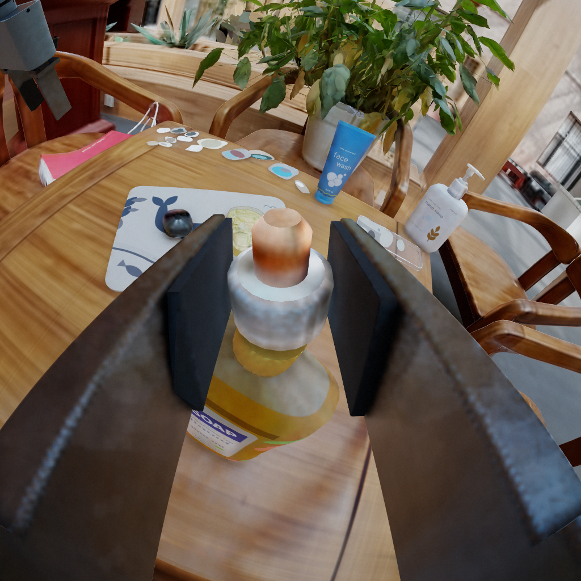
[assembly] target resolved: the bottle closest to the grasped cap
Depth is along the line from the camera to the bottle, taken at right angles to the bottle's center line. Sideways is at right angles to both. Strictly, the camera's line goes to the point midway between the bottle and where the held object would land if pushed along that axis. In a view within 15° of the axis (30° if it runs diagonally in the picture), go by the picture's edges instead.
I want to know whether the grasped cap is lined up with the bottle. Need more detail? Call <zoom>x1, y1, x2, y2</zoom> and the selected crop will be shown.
<zoom>190, 170, 430, 410</zoom>
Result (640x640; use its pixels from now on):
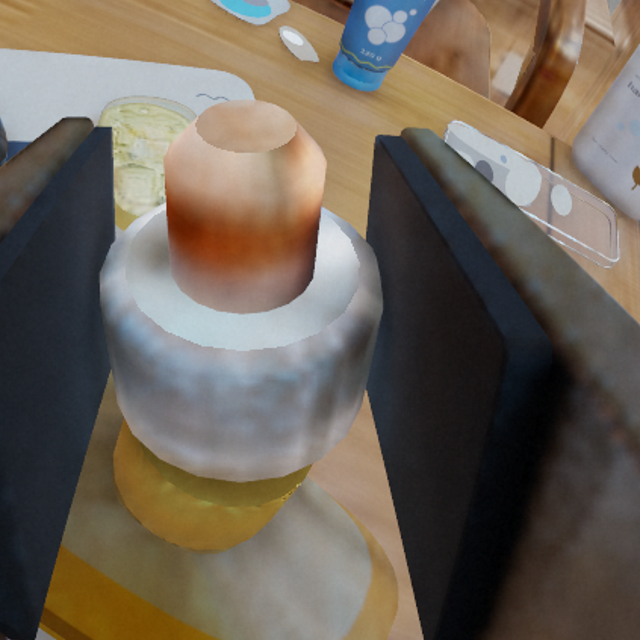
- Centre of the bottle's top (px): (227, 417)
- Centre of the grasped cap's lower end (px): (239, 374)
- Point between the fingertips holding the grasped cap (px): (243, 239)
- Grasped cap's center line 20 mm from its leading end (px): (242, 254)
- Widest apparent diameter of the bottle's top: 197 px
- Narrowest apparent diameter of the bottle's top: 163 px
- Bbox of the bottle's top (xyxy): [131, 337, 319, 506]
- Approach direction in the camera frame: [-0.31, 0.59, 0.75]
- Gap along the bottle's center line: 5.4 mm
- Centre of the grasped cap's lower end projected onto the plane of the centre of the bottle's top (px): (228, 397)
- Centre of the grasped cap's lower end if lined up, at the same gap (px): (239, 395)
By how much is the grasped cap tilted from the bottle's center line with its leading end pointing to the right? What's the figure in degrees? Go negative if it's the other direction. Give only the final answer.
16
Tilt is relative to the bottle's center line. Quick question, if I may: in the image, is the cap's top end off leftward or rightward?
It is off 16° leftward.
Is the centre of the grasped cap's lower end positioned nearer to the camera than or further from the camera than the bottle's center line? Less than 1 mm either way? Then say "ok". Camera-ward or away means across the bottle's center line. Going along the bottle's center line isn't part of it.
Further
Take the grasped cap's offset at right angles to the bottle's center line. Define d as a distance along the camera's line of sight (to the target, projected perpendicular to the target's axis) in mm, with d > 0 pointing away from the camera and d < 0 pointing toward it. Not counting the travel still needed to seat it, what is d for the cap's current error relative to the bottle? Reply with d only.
2.8
